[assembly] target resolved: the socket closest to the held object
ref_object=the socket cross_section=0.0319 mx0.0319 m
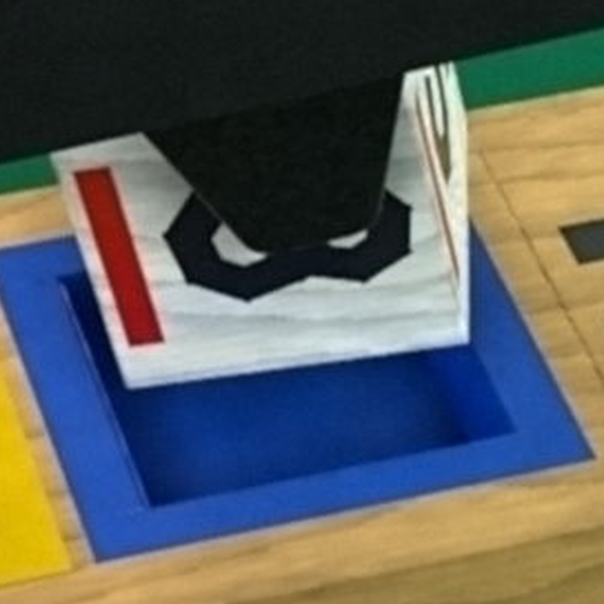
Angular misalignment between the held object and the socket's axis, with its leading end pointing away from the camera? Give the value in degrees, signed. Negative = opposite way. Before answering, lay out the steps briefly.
Leading end at (301, 253)
10 mm back along its center line: (278, 168)
If it were straight, that would be at (299, 162)
The difference has a component of 3.4 px towards the camera
At about 6.87 px/mm, that's 3.4 / 6.87 = 0.5 mm
Its top leans asin(0.5 / 10) = 3° that way, so its leading end points away from the camera
Final answer: 3

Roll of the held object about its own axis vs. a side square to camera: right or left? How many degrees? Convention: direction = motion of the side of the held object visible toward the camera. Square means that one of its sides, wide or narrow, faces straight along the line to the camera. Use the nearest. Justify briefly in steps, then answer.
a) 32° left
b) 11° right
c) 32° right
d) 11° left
Across its leading end, its midline runs from (136, 276) to (468, 230)
Square to the camera, that would run from (137, 298) to (464, 209)
So it's rolled about 11° left
Final answer: d

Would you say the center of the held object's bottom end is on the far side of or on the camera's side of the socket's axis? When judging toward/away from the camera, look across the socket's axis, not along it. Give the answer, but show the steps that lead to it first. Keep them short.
Leading end at (301, 253), socket at (280, 352)
Gap along the axis ≈ 5.7 mm
Pushed straight in, it lands at (303, 303)
Its miss has a component of 48.4 px away from the camera
Scale that way ≈ 7.08 px/mm
Offset = 48.4 / 7.08 = 6.8 mm
Final answer: Far side

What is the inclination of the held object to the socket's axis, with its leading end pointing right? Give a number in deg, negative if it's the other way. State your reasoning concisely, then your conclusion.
Leading end at (301, 253)
10 mm back along its center line: (278, 168)
If it were straight, that would be at (299, 162)
The difference has a component of 21.1 px left
At about 11.53 px/mm, that's 21.1 / 11.53 = 1.8 mm
Its top leans asin(1.8 / 10) = 10° that way, so its leading end points right
Final answer: 10

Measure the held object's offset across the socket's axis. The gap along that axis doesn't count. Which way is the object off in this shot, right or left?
It's off to the right.

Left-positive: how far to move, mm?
2.1 mm

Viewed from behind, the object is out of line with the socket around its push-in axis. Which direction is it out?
Clockwise

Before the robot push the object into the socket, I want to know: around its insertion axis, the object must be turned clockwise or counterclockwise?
Counterclockwise

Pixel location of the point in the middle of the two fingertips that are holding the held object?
(254, 119)

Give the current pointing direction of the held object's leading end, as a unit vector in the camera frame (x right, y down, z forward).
[0.14, 0.71, 0.69]

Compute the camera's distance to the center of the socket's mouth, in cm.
34.5 cm
